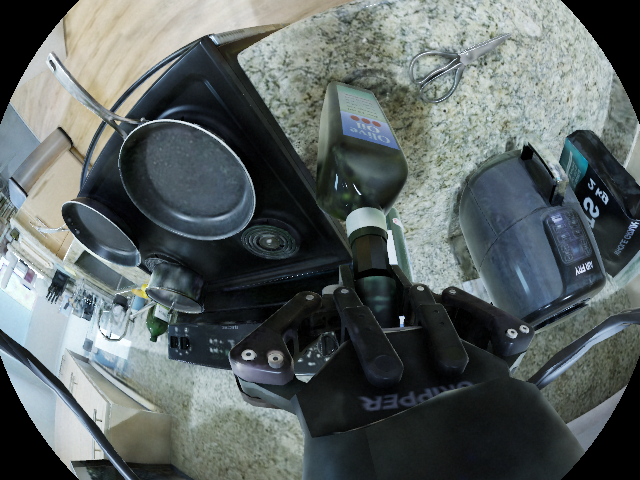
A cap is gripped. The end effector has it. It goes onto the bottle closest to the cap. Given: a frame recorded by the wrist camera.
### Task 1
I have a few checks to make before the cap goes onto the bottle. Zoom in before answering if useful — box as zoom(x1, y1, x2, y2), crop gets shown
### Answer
zoom(330, 250, 430, 350)
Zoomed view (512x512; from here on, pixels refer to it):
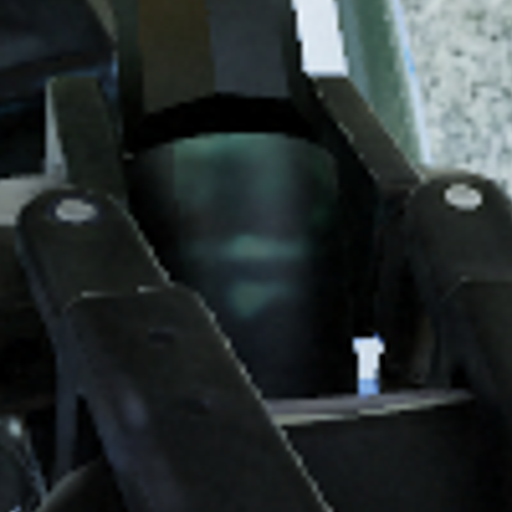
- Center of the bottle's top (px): (218, 139)
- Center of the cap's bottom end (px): (218, 180)
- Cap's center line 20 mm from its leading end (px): (230, 330)
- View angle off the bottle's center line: 63 deg
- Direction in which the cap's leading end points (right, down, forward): [0.01, -0.84, 0.54]
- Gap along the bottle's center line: 5.8 mm
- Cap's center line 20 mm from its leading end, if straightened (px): (231, 326)
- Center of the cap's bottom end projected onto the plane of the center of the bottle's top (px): (214, 141)

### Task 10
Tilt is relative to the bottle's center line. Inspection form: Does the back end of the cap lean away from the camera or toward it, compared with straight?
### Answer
The back end leans 4° away from the camera.

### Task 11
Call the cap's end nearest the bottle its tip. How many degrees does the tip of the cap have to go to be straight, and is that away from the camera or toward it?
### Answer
4°, away from the camera
